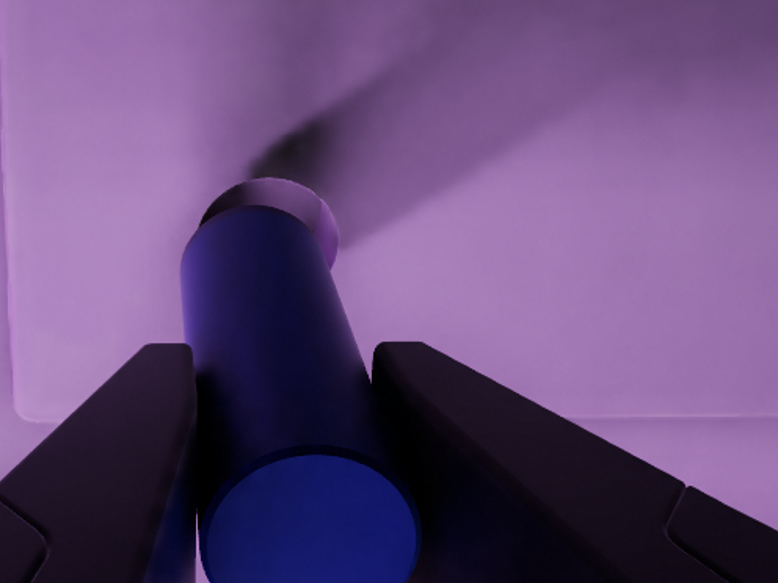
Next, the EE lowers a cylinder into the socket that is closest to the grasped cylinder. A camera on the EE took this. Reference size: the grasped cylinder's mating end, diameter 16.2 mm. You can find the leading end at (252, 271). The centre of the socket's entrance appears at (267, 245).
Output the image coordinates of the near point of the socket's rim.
(253, 180)
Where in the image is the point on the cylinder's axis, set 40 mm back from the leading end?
(290, 477)
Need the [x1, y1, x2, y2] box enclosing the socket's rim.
[197, 178, 337, 308]
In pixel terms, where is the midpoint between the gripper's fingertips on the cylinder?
(269, 401)
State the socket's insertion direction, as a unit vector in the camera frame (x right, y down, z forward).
[-0.04, -0.33, 0.94]
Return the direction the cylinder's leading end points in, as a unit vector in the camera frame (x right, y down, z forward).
[-0.03, -0.31, 0.95]
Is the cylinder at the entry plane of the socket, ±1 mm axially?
no
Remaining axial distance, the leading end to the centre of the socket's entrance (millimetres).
10.2 mm
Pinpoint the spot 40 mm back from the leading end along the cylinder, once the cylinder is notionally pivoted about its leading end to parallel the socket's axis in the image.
(293, 486)
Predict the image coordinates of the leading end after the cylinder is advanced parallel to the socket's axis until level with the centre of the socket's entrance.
(245, 234)
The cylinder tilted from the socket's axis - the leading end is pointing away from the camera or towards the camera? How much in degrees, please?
away, 1°
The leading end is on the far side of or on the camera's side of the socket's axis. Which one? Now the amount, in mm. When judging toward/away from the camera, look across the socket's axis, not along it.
camera's side, 1.9 mm
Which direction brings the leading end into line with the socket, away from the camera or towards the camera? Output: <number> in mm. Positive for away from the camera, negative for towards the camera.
+1.9
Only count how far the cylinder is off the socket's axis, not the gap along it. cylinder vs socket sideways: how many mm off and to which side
2.3 mm, left
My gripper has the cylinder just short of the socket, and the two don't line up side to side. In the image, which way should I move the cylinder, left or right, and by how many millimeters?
Right, 2.3 mm
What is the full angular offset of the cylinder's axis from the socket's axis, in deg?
1°
